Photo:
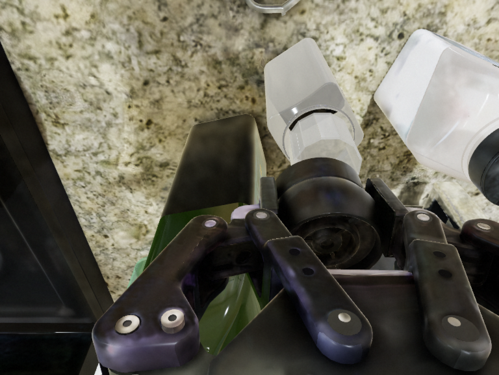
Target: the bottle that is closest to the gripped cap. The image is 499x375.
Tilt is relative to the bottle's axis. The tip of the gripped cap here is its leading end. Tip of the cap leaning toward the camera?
Yes
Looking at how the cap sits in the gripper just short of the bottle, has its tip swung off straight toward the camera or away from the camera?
Its tip has swung 2° toward the camera.
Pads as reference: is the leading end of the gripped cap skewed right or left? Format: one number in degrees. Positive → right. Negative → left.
-1
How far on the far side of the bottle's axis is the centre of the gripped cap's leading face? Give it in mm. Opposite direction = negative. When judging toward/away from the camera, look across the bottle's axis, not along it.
-5
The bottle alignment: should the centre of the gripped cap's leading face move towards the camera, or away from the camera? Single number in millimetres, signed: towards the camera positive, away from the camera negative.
-5
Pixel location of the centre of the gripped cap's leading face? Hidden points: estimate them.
(315, 194)
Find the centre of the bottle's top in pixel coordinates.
(326, 167)
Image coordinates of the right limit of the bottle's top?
(361, 157)
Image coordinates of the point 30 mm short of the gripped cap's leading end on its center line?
(325, 236)
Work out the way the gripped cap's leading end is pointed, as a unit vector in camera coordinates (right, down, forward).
[0.00, -0.63, 0.78]
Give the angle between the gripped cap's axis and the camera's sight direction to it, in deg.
41°
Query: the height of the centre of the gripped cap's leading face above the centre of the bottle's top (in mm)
29 mm
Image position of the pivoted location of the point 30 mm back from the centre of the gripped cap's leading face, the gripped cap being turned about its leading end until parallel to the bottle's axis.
(324, 235)
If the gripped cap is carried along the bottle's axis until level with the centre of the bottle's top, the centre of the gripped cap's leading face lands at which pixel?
(308, 164)
